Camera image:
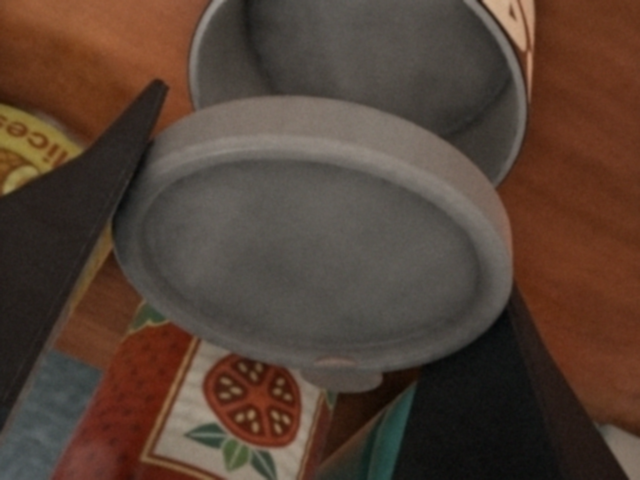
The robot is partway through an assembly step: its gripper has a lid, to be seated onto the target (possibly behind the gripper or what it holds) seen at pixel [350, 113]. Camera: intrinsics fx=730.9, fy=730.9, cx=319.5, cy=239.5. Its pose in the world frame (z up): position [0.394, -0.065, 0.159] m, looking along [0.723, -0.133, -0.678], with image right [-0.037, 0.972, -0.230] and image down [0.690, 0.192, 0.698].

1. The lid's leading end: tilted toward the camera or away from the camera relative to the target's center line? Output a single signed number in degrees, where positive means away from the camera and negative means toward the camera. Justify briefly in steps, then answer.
Leading end at [314, 238]
10 mm back along its center line: [306, 285]
If it were straight, that would be at [300, 280]
The difference has a component of 3.8 px away from the camera
At about 3.78 px/mm, that's 3.8 / 3.78 = 1.0 mm
Its back end leans asin(1.0 / 10) = 6° that way, so its leading end points toward the camera
Answer: -6
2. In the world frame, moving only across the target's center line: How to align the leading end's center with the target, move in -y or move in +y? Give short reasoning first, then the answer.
Move right ≈ -1.1 mm, along [0.20, 0.98, 0.00]
Move away from the camera ≈ -12.3 mm, along [0.98, -0.20, 0.00]
y: -1.1 × 0.98 + -12.3 × -0.2 = 1.4 mm
Answer: +y
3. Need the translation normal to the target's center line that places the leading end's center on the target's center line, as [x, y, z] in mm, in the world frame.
[-12.3, 1.3, 0.0]
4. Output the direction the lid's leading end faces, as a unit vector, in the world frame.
[-0.12, -0.10, -0.99]
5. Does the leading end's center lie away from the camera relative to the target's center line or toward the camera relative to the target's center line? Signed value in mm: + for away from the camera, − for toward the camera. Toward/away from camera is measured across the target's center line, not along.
12.3
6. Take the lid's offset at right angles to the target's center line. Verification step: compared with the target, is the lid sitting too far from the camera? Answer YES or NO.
YES
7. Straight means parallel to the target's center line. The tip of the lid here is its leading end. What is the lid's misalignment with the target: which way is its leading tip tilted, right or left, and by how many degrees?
Left, 7 degrees
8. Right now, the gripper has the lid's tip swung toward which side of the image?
Left
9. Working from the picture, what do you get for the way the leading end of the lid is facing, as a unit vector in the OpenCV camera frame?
[0.13, -0.79, 0.59]
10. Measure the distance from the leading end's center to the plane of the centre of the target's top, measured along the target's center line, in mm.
20.8 mm
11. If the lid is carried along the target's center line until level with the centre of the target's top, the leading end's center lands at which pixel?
[339, 163]
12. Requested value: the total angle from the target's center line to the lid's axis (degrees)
9°
